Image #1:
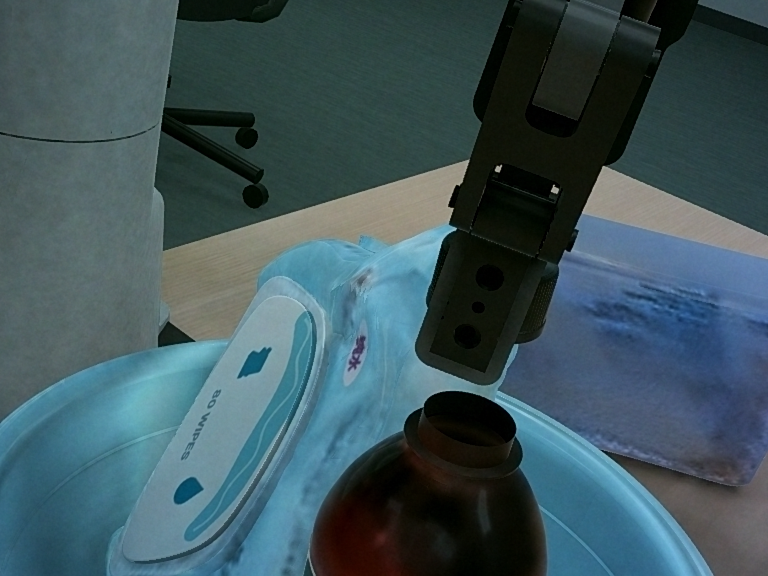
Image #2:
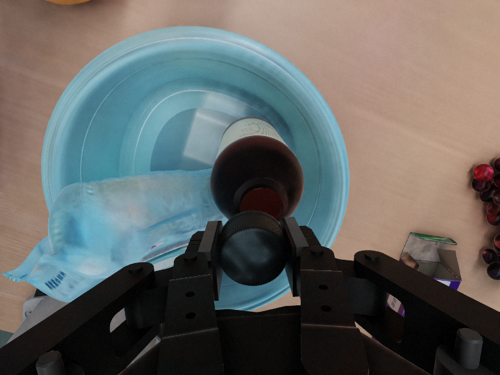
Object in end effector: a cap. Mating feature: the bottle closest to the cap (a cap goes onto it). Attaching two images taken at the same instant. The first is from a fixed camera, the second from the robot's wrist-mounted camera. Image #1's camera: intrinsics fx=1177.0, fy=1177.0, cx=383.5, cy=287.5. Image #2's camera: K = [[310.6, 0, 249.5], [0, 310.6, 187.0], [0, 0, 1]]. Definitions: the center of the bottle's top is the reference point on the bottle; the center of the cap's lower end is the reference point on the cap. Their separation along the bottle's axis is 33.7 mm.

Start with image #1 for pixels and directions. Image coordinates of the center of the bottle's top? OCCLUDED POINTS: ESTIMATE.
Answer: [463, 439]
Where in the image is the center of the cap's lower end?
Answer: [484, 313]
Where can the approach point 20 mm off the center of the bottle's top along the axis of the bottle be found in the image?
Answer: [482, 374]
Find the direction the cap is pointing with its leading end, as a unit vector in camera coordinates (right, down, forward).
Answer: [-0.21, 0.88, 0.43]
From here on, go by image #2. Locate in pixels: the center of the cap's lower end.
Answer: [252, 238]
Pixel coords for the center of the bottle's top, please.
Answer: [260, 204]
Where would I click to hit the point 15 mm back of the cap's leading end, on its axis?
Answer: [253, 255]
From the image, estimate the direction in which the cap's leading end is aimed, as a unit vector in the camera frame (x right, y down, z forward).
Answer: [-0.02, -0.34, 0.94]
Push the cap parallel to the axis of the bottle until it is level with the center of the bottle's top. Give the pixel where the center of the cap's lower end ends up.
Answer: [250, 211]
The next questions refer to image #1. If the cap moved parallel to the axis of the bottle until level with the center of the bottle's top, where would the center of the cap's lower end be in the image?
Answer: [452, 422]
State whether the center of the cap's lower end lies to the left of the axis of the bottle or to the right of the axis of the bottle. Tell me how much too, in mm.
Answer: left, 4 mm
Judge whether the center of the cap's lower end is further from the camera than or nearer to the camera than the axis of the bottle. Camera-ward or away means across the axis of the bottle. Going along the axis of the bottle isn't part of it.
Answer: further
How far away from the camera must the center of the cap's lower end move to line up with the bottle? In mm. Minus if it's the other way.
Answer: -6
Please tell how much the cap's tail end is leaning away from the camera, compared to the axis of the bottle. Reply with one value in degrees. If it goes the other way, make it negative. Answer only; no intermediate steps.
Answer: 0
